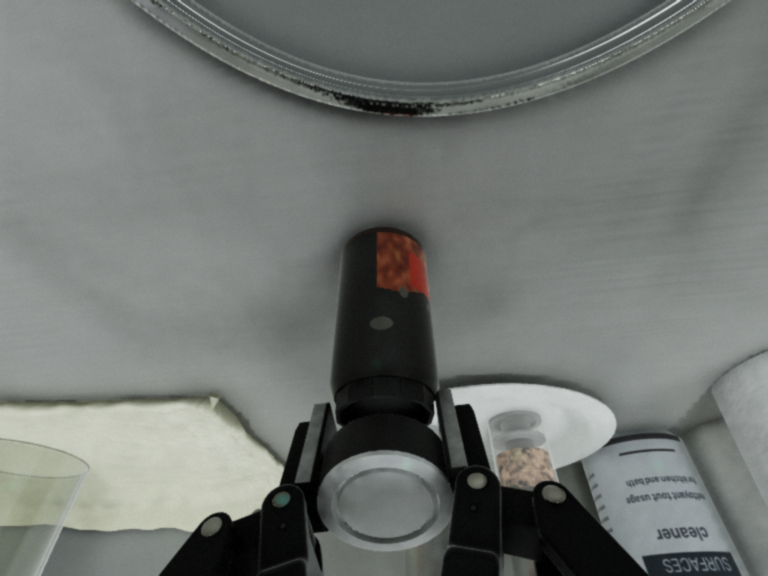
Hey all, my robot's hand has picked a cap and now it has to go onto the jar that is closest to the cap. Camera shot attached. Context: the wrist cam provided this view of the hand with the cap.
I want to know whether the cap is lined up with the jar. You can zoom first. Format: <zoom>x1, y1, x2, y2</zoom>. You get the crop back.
<zoom>260, 360, 430, 530</zoom>
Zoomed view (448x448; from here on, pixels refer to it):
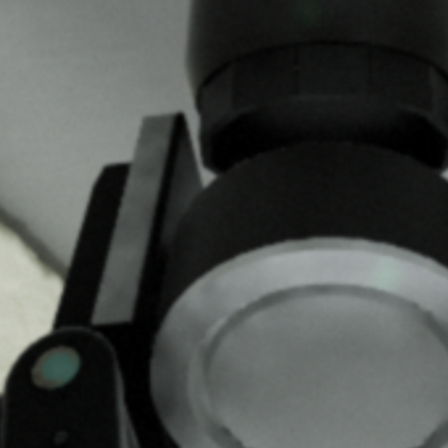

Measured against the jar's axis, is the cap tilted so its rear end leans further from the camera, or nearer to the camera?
Nearer

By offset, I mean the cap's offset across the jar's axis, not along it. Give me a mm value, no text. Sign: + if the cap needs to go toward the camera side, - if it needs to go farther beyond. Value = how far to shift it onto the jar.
1.7

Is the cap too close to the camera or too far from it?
Too far
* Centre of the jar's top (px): (328, 153)
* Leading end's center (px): (331, 269)
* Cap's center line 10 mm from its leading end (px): (331, 336)
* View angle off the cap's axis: 47.0°
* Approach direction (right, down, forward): [-0.01, -0.75, 0.66]
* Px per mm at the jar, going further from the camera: 3.1
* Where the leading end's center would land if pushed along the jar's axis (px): (330, 158)
